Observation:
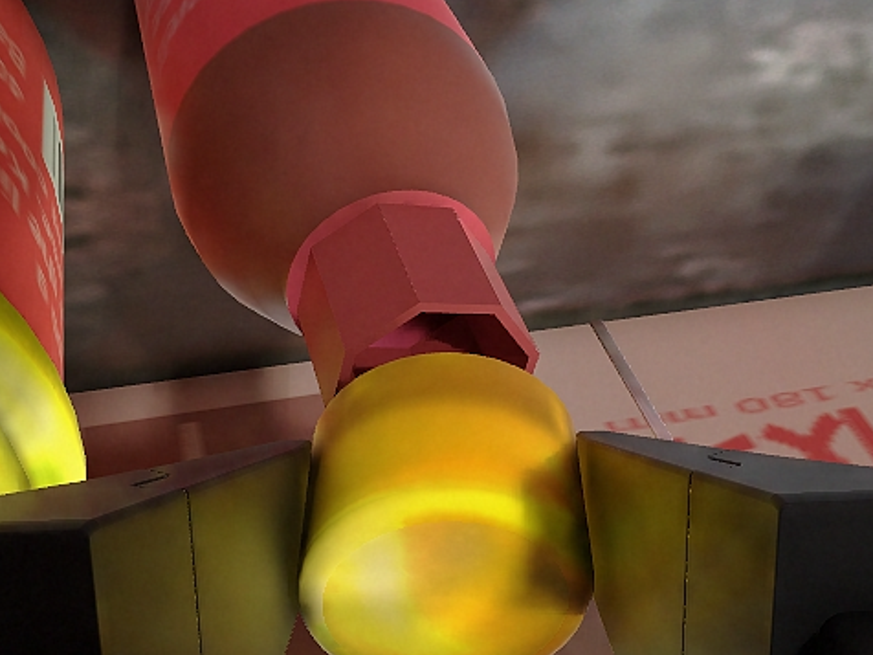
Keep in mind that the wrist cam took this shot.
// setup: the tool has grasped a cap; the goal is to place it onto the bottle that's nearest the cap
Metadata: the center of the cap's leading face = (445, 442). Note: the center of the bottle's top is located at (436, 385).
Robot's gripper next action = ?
Tilt the cap's back end 14 degrees right and 5 degrees away from the camera, pivoting on its leading end. Move the cap 0.16 cm right and 0.52 cm toward the camera. Then slide it straight on.
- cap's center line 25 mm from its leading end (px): (446, 596)
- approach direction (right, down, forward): [-0.34, -0.57, 0.75]
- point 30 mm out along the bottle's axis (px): (505, 557)
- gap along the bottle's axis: 0.52 cm
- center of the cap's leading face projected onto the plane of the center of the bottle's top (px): (435, 416)
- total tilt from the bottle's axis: 15 degrees
